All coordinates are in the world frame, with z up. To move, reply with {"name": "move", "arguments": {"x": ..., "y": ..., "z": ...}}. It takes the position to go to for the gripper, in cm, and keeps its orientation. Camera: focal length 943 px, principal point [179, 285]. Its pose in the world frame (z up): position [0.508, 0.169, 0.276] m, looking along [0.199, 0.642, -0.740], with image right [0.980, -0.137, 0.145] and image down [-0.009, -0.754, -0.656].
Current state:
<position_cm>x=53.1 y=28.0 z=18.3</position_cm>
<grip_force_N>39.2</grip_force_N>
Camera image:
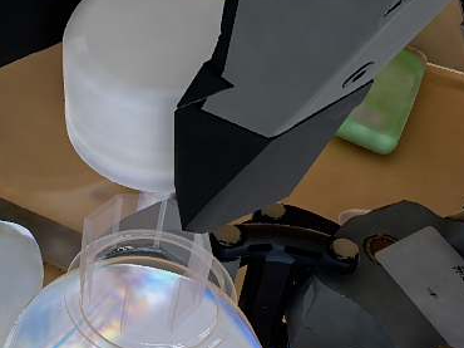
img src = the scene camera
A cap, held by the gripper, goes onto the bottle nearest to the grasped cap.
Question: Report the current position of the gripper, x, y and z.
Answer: x=53.1 y=28.0 z=18.3

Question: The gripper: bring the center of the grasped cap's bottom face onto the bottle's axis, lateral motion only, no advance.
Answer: {"name": "move", "arguments": {"x": 53.3, "y": 28.4, "z": 18.3}}

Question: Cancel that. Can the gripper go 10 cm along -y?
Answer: {"name": "move", "arguments": {"x": 53.1, "y": 18.0, "z": 18.3}}
